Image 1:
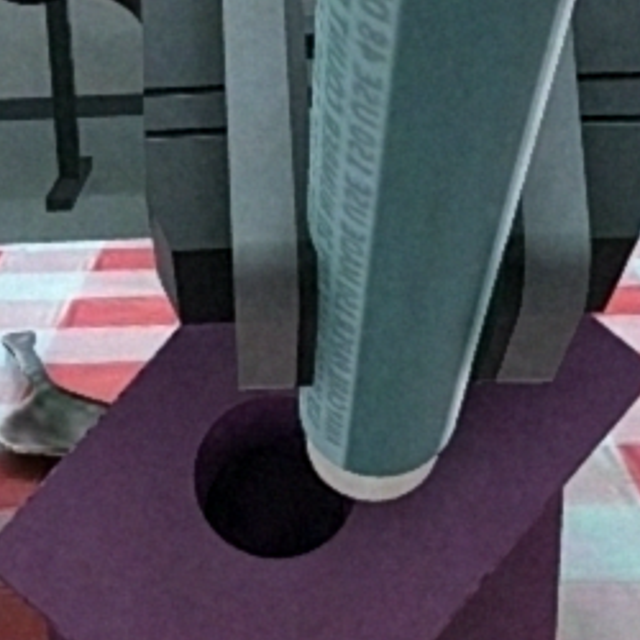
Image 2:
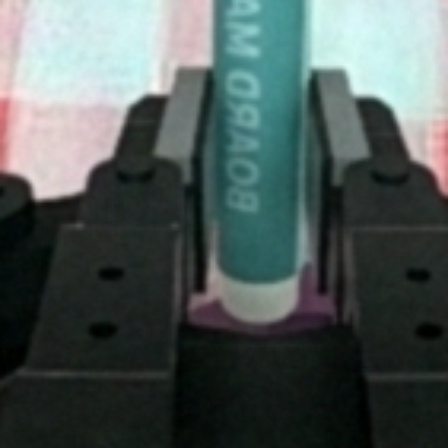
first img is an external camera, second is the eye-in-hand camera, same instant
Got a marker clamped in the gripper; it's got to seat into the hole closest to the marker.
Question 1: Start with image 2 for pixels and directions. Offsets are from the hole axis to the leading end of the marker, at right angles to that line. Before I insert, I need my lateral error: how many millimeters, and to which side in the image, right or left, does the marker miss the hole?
10.1 mm, left
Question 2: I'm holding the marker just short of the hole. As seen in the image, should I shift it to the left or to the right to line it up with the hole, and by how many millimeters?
To the right, 10.1 mm
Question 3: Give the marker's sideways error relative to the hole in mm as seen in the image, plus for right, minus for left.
-10.1 mm
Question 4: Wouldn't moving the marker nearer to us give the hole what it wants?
No
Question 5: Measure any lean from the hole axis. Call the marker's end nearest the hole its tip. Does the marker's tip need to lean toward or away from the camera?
It needs to lean toward the camera.
